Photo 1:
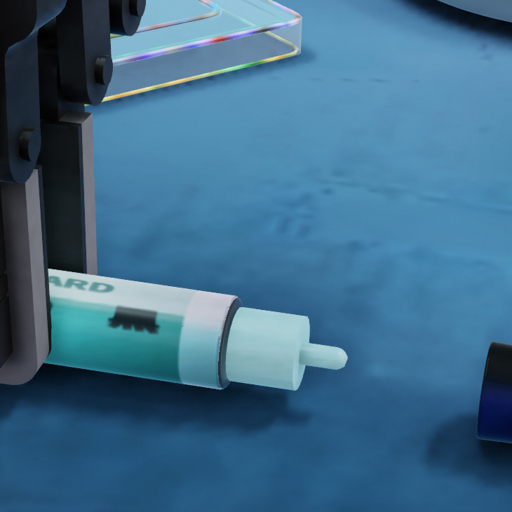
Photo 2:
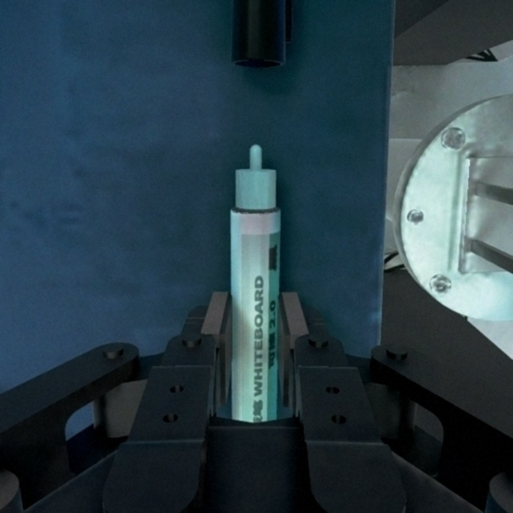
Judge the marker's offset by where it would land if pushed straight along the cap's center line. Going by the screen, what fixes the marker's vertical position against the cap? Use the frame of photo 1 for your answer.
Bring it lower

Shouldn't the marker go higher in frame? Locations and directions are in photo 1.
No
